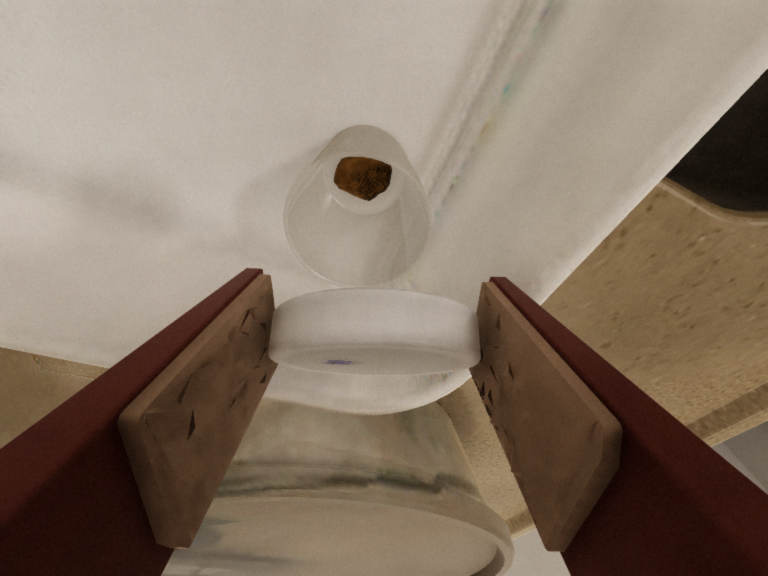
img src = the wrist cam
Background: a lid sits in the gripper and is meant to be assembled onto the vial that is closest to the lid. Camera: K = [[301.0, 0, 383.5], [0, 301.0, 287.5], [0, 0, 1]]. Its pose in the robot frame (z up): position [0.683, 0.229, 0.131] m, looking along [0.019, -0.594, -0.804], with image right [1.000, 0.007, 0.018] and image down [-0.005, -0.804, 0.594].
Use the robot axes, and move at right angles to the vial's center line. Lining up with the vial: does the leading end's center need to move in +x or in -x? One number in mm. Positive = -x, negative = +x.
4.8
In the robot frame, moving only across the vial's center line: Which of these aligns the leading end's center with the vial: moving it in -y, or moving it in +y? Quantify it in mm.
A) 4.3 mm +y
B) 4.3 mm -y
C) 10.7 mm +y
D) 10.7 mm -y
C
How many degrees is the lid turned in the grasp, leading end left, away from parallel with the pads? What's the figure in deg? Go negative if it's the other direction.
0
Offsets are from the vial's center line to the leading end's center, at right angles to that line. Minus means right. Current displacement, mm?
-5.5 mm
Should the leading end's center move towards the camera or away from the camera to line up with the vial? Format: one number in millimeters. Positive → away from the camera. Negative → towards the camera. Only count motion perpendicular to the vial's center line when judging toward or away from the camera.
-10.3
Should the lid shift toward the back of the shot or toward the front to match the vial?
Toward the front
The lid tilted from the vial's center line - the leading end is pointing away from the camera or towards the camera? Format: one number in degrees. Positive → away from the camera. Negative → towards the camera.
-31
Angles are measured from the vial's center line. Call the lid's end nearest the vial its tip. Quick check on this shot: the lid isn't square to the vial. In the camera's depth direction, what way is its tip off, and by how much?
Toward the camera, 31°
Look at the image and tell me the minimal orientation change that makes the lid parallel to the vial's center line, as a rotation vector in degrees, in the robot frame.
[-31, 2, 0]
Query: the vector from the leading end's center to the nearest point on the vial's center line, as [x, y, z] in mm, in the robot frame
[-4.8, 10.7, 0.0]
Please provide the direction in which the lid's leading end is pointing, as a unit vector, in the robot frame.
[0.03, 0.52, -0.85]
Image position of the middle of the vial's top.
(358, 231)
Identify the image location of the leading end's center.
(376, 323)
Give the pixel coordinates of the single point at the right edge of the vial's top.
(431, 235)
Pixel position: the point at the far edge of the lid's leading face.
(371, 343)
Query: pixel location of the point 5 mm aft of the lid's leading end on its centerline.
(375, 346)
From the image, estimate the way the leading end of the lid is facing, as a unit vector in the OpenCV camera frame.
[0.02, -0.92, 0.38]
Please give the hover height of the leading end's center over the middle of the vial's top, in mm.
24.7
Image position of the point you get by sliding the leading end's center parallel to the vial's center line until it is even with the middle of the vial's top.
(376, 264)
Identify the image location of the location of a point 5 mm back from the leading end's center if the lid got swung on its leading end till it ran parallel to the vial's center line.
(376, 340)
